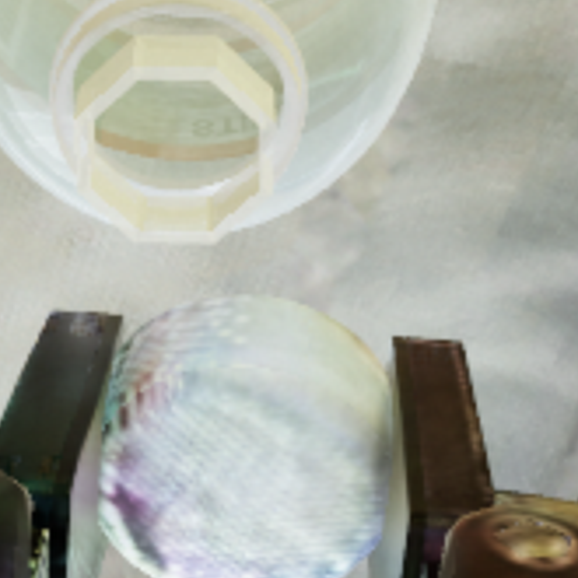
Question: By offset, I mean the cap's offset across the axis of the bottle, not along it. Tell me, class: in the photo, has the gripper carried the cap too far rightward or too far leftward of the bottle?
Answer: It has carried it too far rightward.
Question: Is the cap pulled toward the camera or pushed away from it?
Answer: pushed
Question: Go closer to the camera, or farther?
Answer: Closer.
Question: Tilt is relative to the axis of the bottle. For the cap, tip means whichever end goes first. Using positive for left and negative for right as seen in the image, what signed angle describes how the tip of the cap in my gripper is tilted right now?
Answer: -3.5°
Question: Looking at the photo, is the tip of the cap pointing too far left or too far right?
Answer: It's pointing too far right.
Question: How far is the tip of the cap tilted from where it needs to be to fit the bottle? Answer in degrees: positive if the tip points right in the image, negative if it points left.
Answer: +3.5°
